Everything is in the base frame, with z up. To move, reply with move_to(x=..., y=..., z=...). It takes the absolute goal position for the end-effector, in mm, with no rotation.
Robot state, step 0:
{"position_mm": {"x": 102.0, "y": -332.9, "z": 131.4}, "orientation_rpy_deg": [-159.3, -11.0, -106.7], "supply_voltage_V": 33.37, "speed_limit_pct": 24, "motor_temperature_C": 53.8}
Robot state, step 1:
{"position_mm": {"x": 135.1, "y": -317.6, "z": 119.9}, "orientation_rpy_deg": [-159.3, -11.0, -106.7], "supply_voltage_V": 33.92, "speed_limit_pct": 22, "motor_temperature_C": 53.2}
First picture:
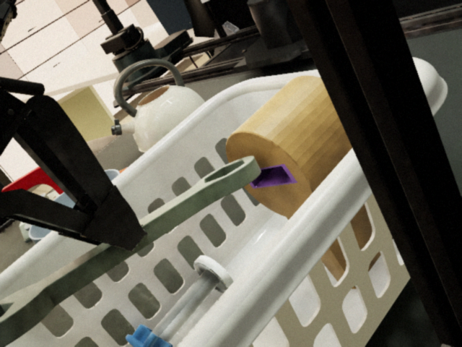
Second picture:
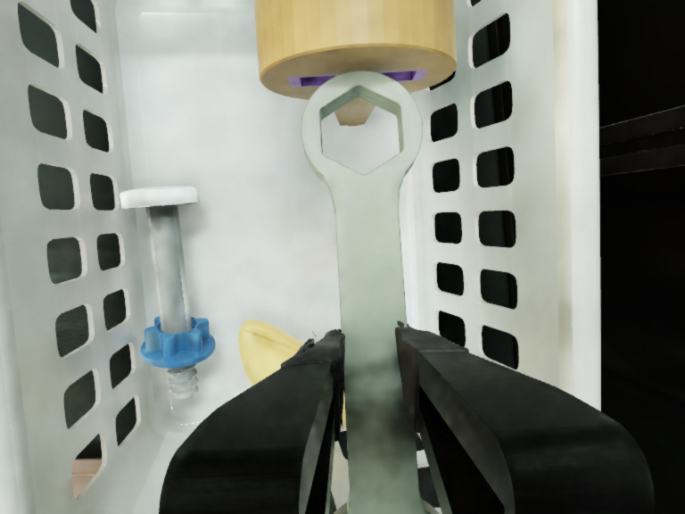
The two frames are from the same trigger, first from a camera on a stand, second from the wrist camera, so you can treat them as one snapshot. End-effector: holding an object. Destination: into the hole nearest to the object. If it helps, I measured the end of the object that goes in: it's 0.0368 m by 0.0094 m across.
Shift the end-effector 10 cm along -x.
move_to(x=35.1, y=-317.6, z=119.9)

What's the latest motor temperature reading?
53.2 C

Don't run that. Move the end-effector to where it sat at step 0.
move_to(x=102.0, y=-332.9, z=131.4)
